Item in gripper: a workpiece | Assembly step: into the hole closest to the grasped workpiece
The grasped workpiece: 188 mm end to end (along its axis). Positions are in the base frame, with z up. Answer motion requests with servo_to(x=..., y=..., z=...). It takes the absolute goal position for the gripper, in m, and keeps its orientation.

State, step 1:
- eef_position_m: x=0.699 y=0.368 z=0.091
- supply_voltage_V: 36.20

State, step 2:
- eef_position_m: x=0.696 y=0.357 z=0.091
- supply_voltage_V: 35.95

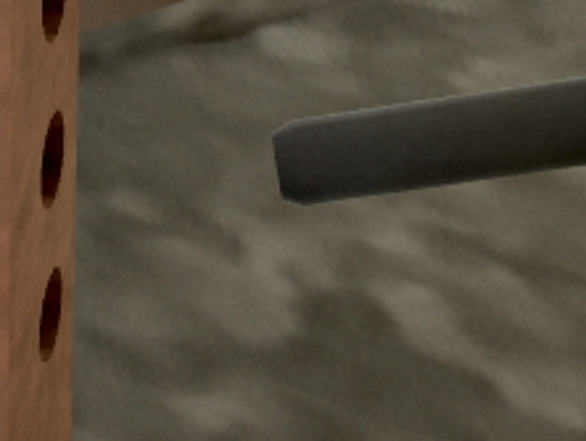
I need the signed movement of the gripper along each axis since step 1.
x=-0.003 y=-0.011 z=0.000
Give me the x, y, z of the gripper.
x=0.696 y=0.357 z=0.091
